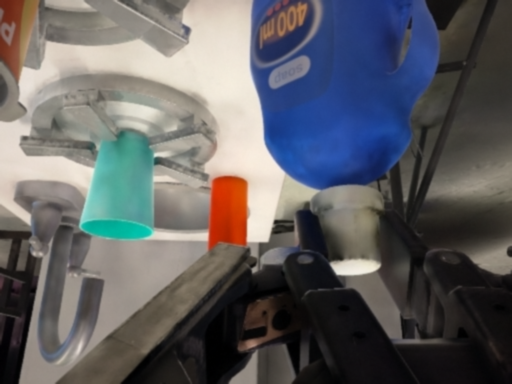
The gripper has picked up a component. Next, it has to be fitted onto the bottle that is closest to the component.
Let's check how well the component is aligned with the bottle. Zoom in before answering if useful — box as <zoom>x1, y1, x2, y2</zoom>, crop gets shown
<zoom>280, 150, 440, 310</zoom>
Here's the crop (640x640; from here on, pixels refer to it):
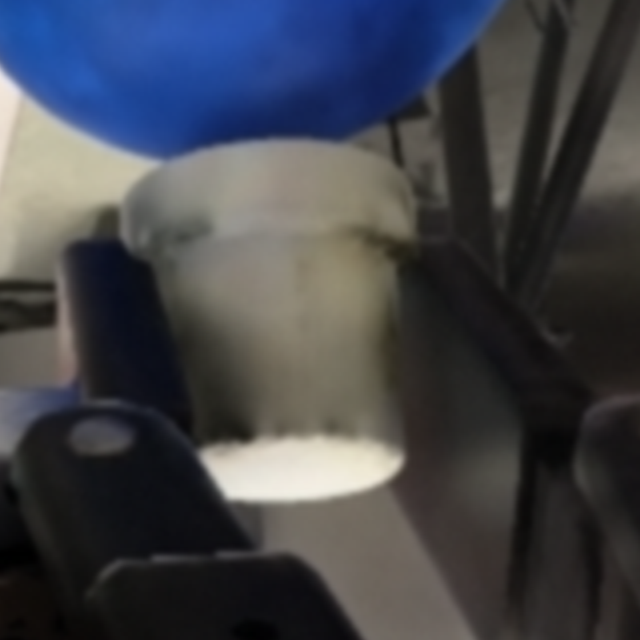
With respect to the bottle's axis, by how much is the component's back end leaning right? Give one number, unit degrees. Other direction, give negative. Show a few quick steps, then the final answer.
Leading end at x=263, y=200
20 mm back along its center line: x=281, y=416
If it were straight, that would be at x=277, y=420
The difference has a component of 3.9 px right
At about 12.05 px/mm, that's 3.9 / 12.05 = 0.3 mm
Its back end leans asin(0.3 / 20) = 1° that way, so its leading end points left
Answer: 1
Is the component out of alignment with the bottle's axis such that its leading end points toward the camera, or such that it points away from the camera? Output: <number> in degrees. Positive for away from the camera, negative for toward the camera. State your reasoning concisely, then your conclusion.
If it were straight, the component would be seen about 70° from end-on
It's seen about 66° from end-on
Its back end leans 70 - 66 = 4° toward the camera, so its leading end points away from the camera
Answer: 4
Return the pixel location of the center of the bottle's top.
x=255, y=145
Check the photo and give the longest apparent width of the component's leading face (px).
291 px
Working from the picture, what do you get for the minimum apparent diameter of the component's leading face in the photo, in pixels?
118 px
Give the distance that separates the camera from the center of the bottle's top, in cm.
16.7 cm
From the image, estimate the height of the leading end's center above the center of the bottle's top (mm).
4.5 mm
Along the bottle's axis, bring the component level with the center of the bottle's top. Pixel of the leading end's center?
x=260, y=153
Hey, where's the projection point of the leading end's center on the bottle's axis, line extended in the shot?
x=258, y=193
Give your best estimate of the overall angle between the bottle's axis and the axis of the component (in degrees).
4 degrees
